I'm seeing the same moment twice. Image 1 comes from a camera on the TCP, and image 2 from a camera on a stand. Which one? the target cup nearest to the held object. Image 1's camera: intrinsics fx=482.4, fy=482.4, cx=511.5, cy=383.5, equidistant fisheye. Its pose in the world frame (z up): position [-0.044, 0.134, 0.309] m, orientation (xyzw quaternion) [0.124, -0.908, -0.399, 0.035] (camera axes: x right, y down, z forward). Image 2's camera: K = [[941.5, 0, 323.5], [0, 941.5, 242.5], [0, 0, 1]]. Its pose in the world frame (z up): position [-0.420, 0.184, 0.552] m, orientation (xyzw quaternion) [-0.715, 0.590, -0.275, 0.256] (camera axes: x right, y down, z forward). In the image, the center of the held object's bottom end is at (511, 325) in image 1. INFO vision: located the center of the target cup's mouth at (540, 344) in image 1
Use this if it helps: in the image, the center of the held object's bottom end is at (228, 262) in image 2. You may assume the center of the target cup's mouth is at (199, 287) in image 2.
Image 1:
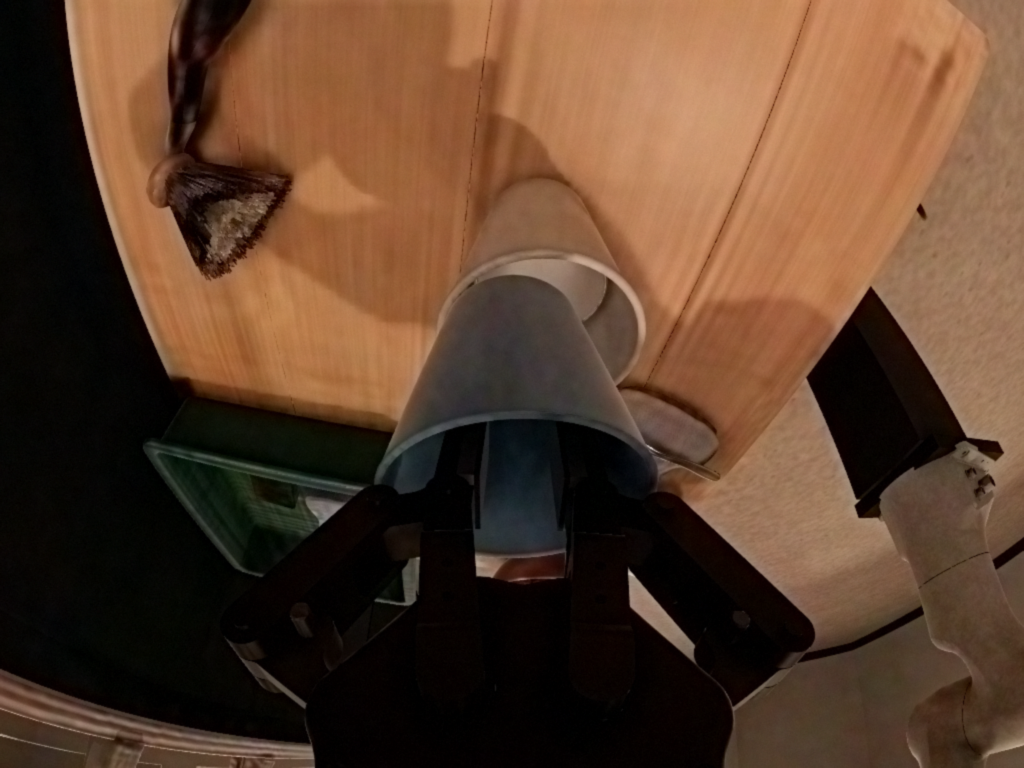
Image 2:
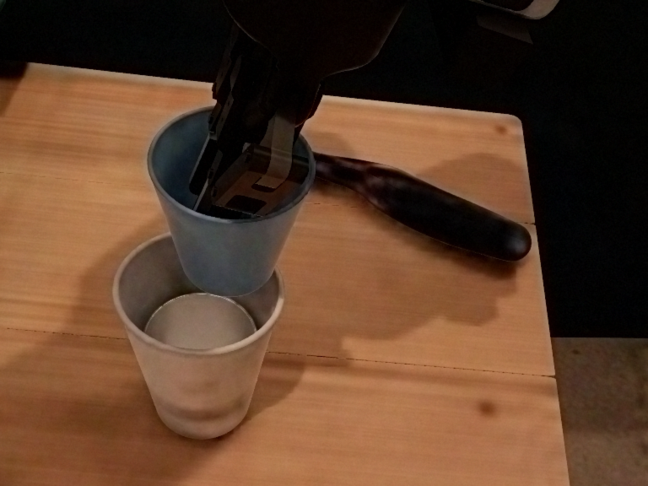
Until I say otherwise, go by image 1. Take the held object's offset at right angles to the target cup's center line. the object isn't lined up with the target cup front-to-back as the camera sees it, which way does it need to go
back, away from the camera
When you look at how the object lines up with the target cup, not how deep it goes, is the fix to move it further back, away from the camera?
Yes
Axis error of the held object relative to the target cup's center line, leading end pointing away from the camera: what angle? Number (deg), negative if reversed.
0
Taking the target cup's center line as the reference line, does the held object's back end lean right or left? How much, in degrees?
Right, 3°
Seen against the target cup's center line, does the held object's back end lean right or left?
Right
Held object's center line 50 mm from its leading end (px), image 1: (514, 423)
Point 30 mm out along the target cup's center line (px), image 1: (541, 397)
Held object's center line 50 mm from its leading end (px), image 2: (231, 201)
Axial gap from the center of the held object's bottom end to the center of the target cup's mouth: 6.5 mm
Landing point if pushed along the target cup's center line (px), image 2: (228, 270)
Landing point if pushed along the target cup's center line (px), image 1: (512, 315)
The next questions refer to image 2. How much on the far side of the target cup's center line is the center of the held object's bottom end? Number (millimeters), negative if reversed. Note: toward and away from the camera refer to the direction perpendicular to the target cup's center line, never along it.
12.8
